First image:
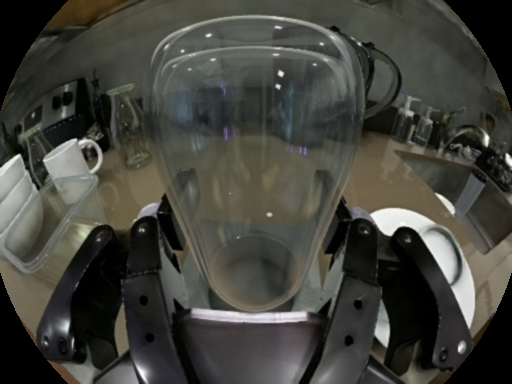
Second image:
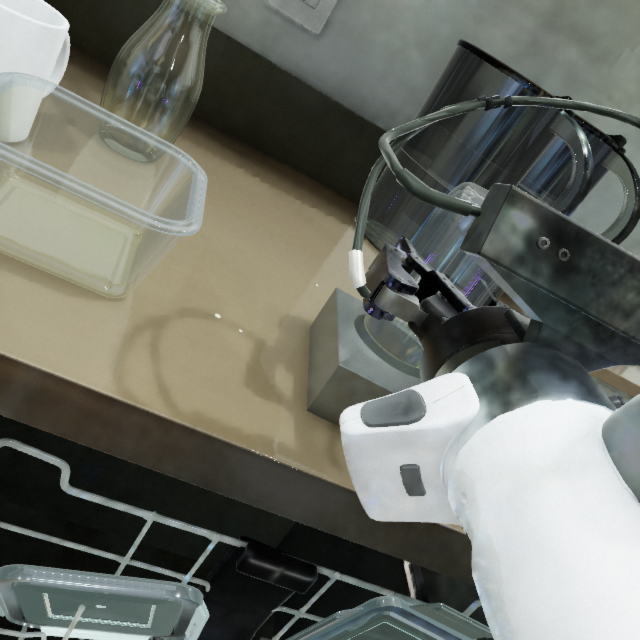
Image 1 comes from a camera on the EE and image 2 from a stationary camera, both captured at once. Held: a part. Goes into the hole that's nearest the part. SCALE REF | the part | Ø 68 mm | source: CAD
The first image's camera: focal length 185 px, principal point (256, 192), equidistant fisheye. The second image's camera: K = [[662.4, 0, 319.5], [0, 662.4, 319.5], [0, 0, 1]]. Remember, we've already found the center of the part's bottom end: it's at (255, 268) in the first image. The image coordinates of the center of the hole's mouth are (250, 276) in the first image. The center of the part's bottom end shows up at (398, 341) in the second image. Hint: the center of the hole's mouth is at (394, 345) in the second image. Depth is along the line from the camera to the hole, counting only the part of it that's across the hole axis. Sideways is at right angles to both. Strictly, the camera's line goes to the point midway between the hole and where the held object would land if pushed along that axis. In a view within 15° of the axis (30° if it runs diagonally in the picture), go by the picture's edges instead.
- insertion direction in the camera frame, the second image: [-0.51, 0.76, 0.40]
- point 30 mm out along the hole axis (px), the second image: (417, 315)
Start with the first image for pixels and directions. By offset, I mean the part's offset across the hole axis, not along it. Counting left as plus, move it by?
3.1 mm
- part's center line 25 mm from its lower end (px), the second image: (417, 316)
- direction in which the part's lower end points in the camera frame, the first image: [0.00, 0.78, 0.63]
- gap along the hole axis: 2.3 mm
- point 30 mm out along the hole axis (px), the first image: (250, 253)
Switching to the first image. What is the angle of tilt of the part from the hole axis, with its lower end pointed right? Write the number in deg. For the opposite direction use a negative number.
0.7
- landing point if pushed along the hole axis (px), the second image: (397, 343)
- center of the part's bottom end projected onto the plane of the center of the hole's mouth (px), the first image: (255, 270)
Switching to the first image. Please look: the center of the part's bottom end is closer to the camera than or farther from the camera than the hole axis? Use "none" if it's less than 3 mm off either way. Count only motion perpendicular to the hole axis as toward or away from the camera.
farther
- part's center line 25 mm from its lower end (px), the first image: (255, 249)
